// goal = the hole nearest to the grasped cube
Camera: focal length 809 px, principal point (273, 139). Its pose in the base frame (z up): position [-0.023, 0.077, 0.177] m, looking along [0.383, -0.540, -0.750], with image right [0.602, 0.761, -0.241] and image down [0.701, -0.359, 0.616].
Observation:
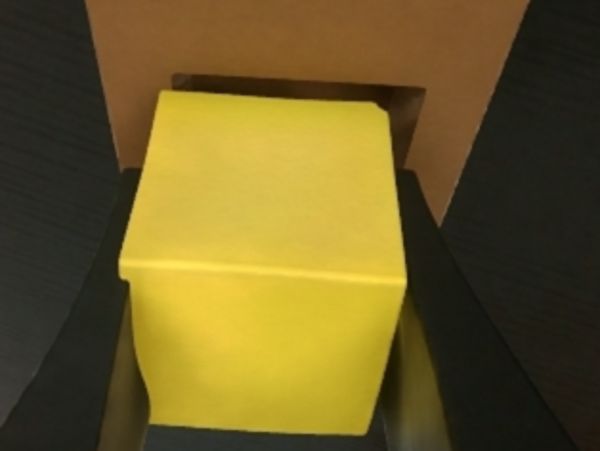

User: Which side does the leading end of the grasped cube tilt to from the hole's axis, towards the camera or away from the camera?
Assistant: Away

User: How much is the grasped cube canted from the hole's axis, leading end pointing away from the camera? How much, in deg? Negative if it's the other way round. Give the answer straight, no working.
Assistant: +15

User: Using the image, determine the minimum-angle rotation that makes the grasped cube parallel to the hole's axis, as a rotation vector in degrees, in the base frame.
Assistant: [10, 10, -3]

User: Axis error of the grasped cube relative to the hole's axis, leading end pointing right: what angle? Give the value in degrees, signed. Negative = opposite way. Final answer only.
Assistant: -1

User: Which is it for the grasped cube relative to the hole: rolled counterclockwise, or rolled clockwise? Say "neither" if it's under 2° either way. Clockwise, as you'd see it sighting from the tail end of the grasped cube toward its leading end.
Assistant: neither

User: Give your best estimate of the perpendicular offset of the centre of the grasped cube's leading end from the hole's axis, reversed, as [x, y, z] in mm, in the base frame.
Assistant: [2.0, 3.1, -0.7]

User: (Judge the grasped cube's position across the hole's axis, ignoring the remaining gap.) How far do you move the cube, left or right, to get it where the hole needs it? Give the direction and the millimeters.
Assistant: 3.7 mm right

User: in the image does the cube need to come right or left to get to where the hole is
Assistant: right

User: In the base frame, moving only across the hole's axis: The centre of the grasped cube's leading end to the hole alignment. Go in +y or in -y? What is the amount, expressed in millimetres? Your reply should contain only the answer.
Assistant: +y, 3.1 mm

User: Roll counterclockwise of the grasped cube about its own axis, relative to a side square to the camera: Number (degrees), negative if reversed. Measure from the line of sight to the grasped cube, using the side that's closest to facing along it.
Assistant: -2

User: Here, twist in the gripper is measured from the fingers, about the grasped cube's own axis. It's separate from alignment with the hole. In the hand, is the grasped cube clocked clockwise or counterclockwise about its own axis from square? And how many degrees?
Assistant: 0°

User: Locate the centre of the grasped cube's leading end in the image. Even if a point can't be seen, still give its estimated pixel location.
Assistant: (267, 179)

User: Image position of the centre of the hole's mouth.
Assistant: (290, 154)

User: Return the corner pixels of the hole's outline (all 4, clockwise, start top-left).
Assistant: (168, 72), (427, 87), (388, 220), (182, 207)

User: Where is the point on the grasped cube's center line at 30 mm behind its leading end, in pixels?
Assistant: (262, 328)

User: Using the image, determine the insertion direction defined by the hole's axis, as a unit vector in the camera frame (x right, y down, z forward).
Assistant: [0.05, -0.80, 0.60]

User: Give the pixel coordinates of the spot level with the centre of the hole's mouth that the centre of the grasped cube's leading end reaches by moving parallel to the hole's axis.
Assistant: (268, 154)

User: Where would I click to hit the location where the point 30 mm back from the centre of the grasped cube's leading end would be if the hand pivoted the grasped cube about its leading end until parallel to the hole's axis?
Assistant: (256, 356)
